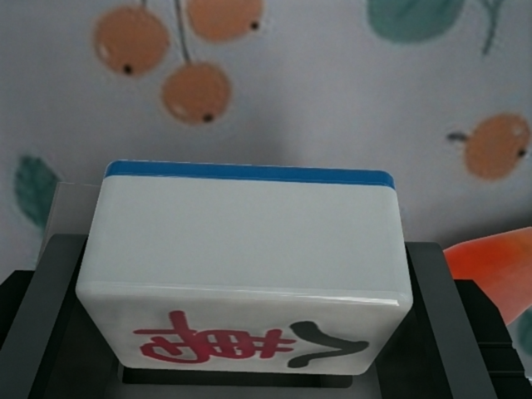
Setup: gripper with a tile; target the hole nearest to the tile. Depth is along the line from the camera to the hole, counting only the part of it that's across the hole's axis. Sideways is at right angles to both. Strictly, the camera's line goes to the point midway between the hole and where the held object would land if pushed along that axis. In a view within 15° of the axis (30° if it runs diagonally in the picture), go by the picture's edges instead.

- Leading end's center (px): (246, 315)
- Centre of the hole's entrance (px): (240, 326)
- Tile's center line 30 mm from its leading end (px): (248, 232)
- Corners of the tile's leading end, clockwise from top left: (141, 259), (354, 267), (364, 377), (122, 369)
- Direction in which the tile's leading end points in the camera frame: [-0.04, 0.57, 0.82]
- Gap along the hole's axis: 6.4 mm
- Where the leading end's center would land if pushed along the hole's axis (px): (240, 327)

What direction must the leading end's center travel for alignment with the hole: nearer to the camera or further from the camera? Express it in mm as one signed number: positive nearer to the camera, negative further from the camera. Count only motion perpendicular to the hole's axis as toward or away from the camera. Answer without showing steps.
-0.2

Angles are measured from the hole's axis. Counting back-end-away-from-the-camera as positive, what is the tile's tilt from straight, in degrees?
-5 degrees

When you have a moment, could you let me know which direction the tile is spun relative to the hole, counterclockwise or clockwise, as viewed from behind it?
Clockwise

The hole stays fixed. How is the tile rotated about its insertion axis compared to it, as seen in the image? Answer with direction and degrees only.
clockwise 3 degrees

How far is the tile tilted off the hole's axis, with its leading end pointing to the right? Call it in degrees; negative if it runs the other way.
9

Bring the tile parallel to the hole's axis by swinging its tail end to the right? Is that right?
Yes

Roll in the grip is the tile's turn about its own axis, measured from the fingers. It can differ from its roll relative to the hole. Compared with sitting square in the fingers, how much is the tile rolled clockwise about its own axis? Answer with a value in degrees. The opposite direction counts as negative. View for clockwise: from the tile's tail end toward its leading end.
1
